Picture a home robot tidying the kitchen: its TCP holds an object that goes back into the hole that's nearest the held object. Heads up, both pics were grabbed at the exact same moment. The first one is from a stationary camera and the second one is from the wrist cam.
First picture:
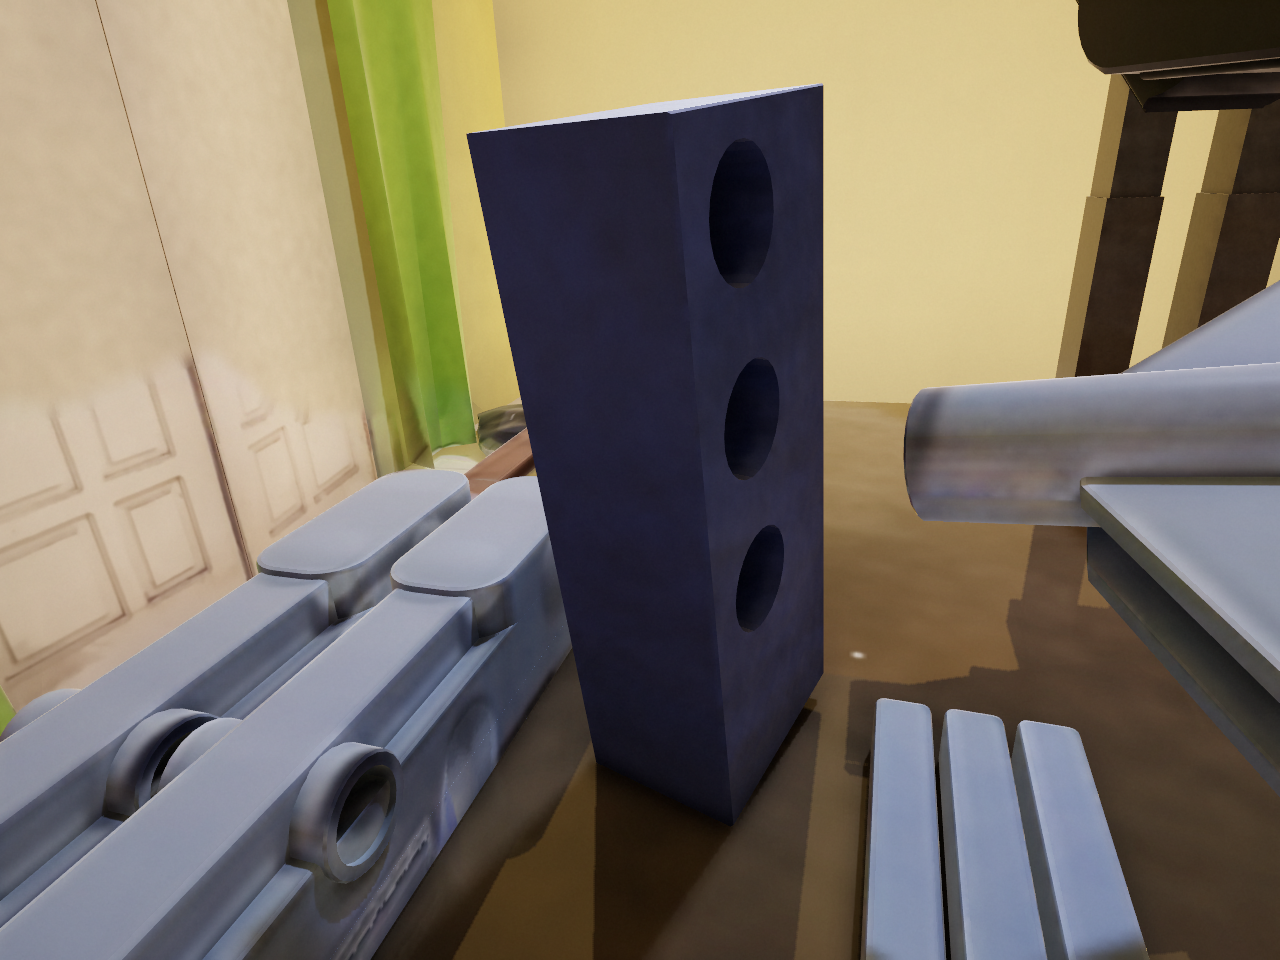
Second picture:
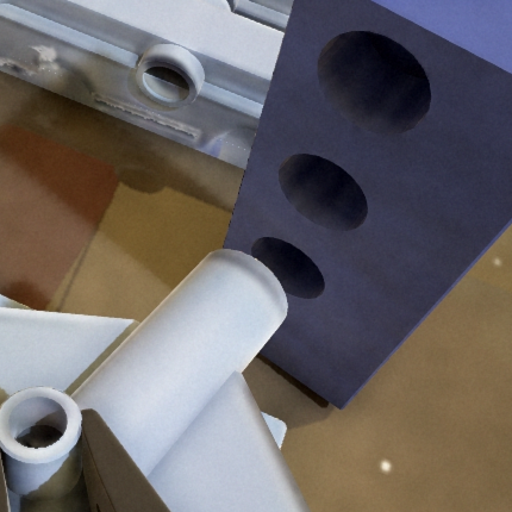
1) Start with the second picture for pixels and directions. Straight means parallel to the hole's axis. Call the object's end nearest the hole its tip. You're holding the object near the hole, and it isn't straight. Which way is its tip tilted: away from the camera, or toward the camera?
away

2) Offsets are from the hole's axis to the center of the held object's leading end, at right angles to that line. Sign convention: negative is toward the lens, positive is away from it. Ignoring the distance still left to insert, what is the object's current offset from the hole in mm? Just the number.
2

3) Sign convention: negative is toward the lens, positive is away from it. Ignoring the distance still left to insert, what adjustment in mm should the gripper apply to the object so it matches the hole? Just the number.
-2
